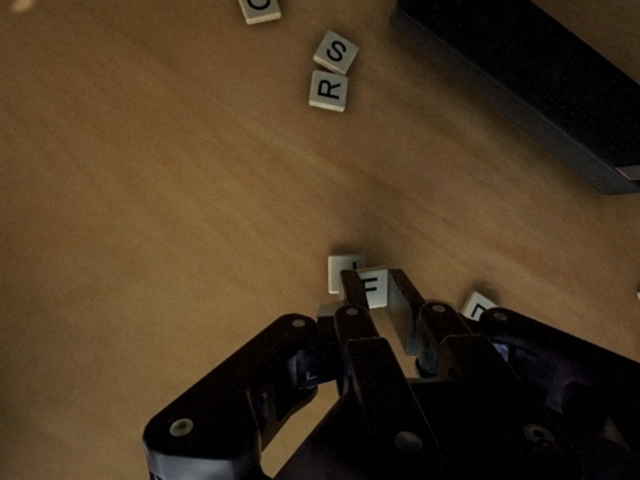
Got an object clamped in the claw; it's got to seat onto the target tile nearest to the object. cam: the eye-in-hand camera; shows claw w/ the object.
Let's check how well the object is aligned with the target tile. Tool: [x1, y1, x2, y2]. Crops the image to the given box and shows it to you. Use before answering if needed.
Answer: [290, 240, 420, 370]
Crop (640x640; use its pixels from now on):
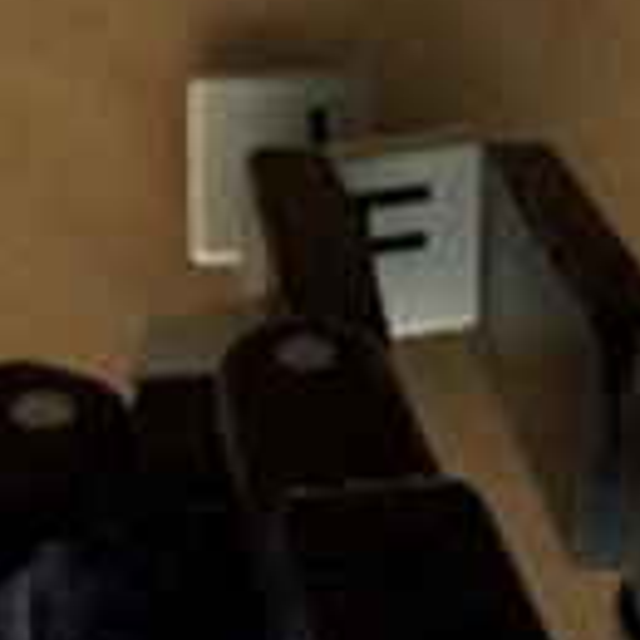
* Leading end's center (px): [387, 229]
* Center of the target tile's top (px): [288, 164]
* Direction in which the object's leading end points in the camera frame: [-0.06, -0.23, 0.97]
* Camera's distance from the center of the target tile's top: 18.1 cm
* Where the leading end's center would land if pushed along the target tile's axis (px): [364, 230]

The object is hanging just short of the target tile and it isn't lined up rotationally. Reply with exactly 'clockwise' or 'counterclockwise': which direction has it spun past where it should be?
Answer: counterclockwise

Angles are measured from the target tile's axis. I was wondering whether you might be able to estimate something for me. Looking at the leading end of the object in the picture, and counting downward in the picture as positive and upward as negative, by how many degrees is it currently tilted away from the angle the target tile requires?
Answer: -20°

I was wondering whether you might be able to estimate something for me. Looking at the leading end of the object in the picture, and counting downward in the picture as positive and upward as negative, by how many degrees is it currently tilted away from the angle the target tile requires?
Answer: -20°

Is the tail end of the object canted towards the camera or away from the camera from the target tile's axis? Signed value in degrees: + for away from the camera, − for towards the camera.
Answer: -9

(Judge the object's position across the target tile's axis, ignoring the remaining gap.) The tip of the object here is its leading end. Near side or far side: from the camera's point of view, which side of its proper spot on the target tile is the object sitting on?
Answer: Far side
